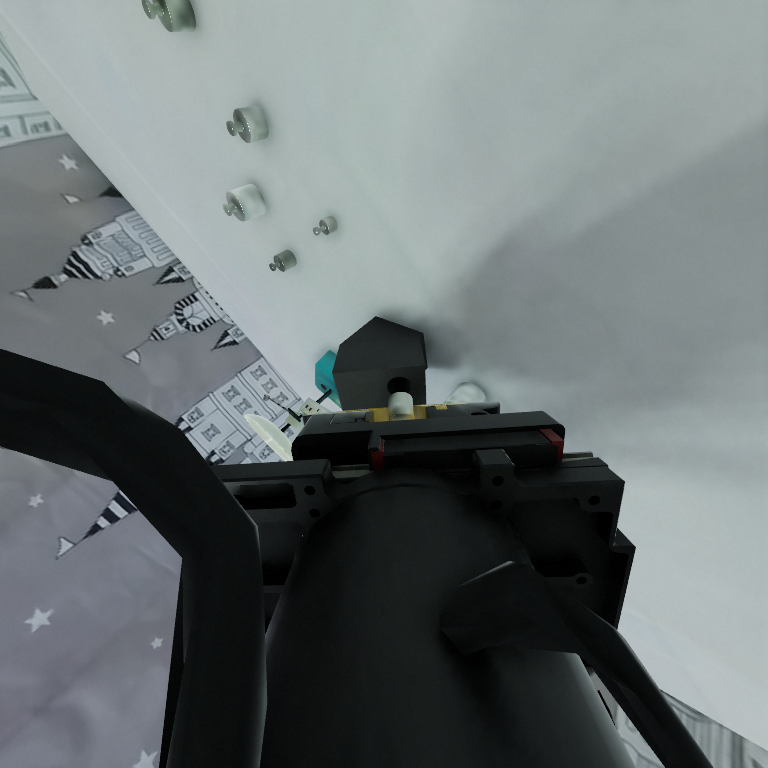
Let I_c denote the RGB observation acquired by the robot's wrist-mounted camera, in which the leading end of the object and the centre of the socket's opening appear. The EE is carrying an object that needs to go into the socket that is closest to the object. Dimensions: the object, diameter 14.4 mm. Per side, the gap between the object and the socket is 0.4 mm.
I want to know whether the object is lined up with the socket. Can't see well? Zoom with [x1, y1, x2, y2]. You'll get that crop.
[350, 340, 450, 440]
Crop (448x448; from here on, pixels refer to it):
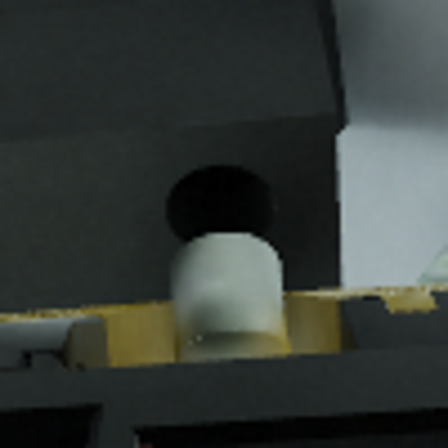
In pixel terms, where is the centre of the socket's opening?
(220, 210)
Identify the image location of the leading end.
(224, 262)
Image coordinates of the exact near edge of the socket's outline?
(218, 165)
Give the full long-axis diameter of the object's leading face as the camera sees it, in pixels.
109 px
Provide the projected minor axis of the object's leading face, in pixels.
63 px
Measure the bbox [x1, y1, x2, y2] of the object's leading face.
[169, 229, 278, 293]
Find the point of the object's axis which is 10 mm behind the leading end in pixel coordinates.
(229, 327)
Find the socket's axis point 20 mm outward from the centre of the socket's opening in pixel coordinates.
(226, 309)
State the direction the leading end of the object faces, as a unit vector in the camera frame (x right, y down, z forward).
[-0.03, -0.78, 0.63]
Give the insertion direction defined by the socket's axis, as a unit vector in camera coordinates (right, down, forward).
[0.01, -0.60, 0.80]
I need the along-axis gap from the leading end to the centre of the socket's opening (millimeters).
9.3 mm
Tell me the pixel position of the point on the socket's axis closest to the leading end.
(223, 253)
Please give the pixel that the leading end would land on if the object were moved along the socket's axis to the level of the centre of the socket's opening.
(221, 219)
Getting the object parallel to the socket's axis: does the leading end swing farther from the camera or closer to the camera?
Farther
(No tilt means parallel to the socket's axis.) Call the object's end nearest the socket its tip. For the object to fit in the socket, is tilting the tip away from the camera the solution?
Yes
